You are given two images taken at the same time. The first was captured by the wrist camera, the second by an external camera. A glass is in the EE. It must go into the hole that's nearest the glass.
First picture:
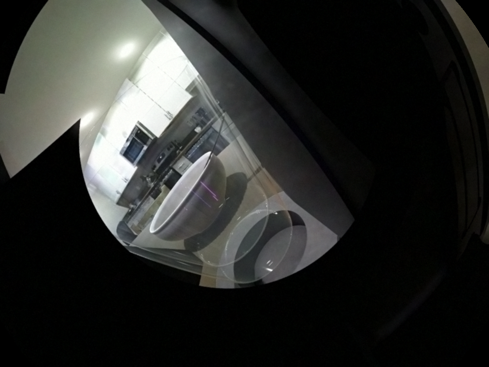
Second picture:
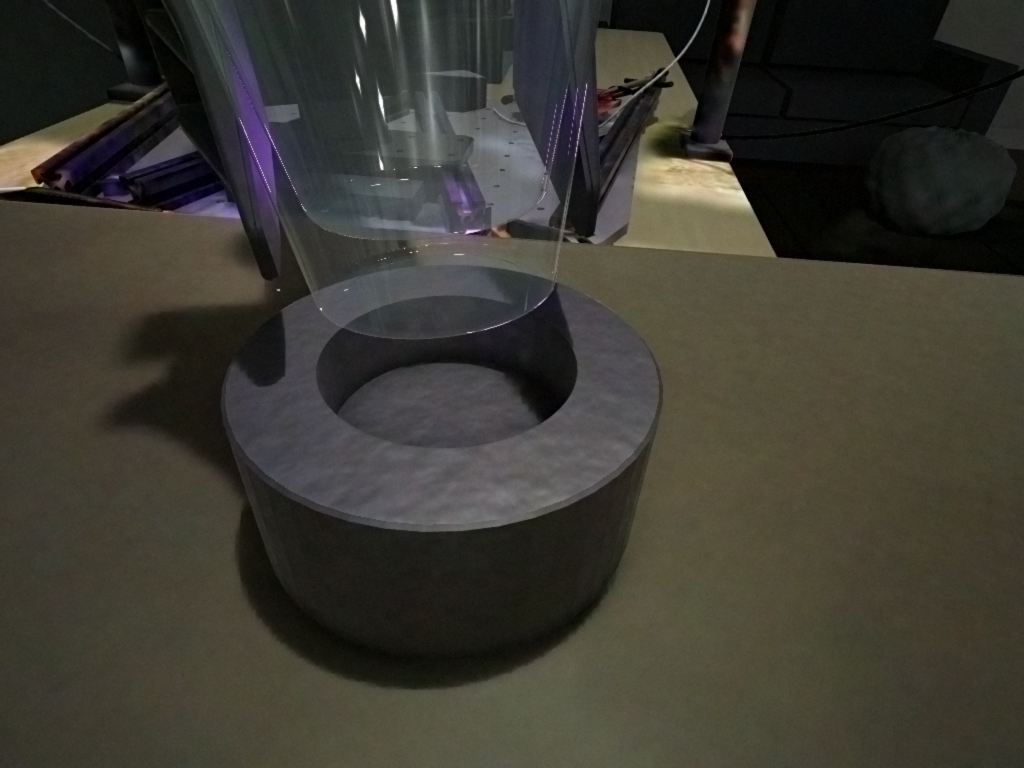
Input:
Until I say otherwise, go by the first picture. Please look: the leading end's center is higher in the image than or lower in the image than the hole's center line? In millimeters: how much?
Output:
Lower, 0.5 mm
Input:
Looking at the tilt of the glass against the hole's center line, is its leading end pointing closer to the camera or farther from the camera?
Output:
Farther
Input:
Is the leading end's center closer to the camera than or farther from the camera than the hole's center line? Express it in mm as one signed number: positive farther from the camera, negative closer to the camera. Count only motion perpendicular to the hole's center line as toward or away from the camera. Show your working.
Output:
The first picture: leading end at [252, 240], hole at [266, 248]
The second picture: leading end at [438, 288], hole at [449, 358]
Let g be the gap along the axis, d the offset away from the first picture's camera, and s the offset downward in the first picture
s ≈ 0.5 mm
In the first picture it looks 8.6 mm out along the axis: 0.77 g + 0.64 d = 8.6
In the second picture it looks 15.0 mm out along the axis: 0.82 g - 0.5 d + 0.28 s = 15.0
Solving: g = 15.2 mm, d = -4.8 mm
=> -4.8
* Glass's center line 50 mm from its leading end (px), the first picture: [180, 185]
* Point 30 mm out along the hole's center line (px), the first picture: [230, 223]
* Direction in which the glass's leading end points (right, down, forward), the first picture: [0.62, 0.61, 0.50]
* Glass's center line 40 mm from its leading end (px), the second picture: [412, 76]
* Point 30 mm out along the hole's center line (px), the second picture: [445, 230]
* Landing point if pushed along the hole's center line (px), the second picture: [440, 347]
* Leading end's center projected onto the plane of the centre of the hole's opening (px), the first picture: [270, 252]
